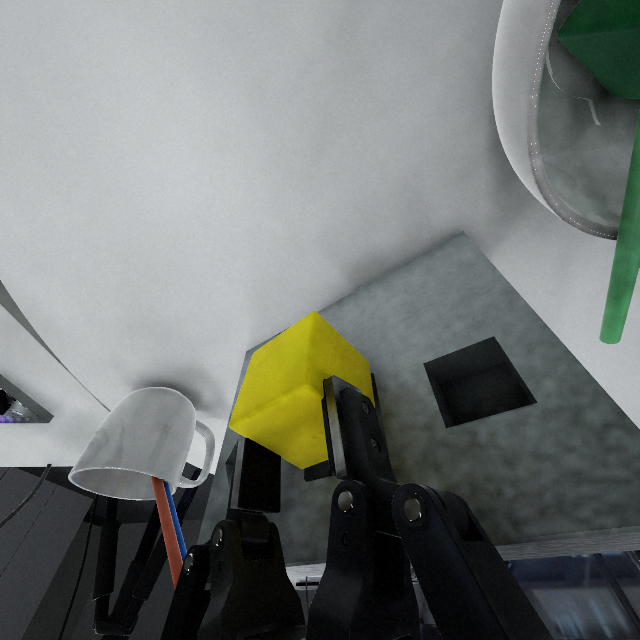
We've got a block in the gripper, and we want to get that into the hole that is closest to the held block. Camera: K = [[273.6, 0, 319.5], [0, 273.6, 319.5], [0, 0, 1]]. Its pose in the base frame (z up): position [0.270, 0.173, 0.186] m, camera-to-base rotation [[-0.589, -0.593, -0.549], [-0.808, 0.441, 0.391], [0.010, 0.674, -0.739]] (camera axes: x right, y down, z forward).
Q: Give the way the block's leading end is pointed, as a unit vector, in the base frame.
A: [-0.99, -0.09, 0.11]
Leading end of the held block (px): (337, 413)
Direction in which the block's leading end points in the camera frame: [0.66, 0.62, 0.43]
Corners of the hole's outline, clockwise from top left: (306, 398), (373, 371), (390, 461), (303, 483)
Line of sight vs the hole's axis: 40 deg
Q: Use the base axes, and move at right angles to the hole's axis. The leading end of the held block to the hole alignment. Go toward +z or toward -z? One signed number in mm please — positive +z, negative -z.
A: 2.7
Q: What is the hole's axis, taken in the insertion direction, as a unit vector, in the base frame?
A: [-1.00, 0.00, 0.00]
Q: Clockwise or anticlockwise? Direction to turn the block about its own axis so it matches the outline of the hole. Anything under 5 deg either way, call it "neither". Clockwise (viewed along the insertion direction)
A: neither
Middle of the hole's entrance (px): (340, 424)
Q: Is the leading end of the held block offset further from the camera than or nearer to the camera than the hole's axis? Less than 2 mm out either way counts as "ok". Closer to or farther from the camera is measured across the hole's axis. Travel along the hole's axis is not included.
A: ok
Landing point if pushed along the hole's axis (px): (344, 418)
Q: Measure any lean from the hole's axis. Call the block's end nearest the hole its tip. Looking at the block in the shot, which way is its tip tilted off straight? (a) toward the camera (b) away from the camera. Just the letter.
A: a
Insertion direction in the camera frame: [0.59, 0.59, 0.55]
